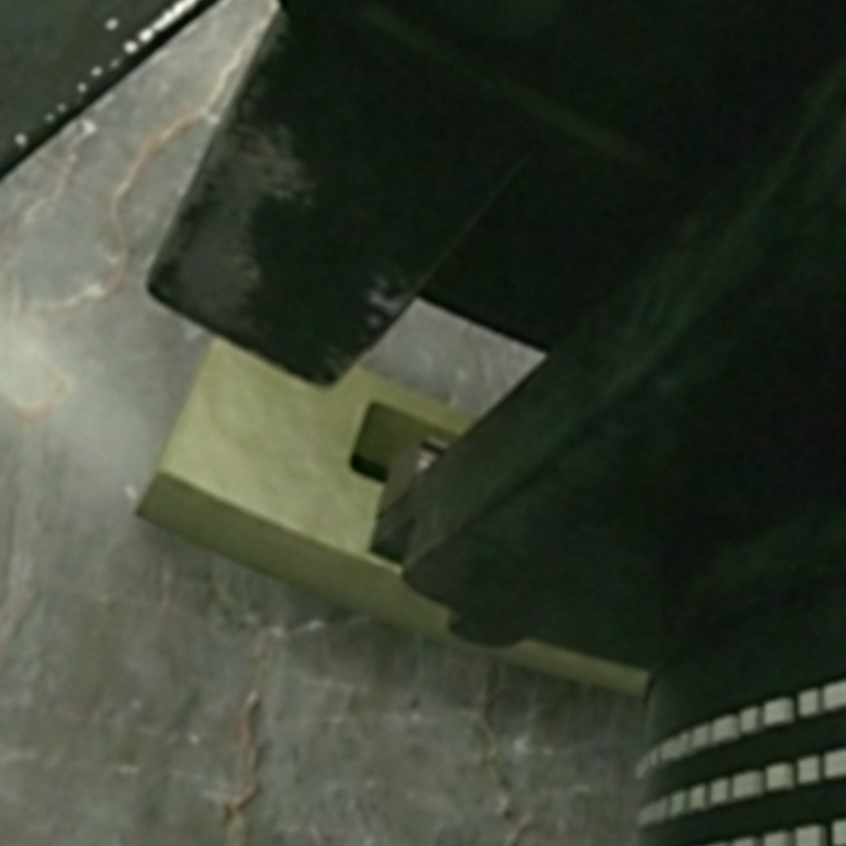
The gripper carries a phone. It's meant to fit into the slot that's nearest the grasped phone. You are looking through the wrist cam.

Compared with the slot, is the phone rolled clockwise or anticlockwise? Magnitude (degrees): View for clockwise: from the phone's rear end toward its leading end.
anticlockwise, 0.4°
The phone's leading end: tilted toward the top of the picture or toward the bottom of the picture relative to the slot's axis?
down
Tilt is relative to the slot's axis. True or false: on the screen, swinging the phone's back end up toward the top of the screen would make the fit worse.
True
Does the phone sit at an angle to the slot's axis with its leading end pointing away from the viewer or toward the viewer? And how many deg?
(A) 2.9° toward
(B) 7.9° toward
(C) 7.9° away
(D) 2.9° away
B
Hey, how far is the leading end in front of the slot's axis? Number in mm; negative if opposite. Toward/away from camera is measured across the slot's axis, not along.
-10
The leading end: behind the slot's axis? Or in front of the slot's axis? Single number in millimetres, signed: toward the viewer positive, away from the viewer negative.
-10
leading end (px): [547, 334]
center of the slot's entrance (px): [558, 509]
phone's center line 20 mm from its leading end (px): [600, 274]
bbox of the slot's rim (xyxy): [345, 396, 744, 598]
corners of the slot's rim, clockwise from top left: [369, 396], [744, 529], [739, 598], [345, 469]
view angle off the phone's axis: 44.2°
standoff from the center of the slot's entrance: 21 mm
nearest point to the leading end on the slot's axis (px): [610, 479]
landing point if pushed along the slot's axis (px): [502, 374]
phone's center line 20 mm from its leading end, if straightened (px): [597, 288]
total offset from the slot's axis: 30 mm
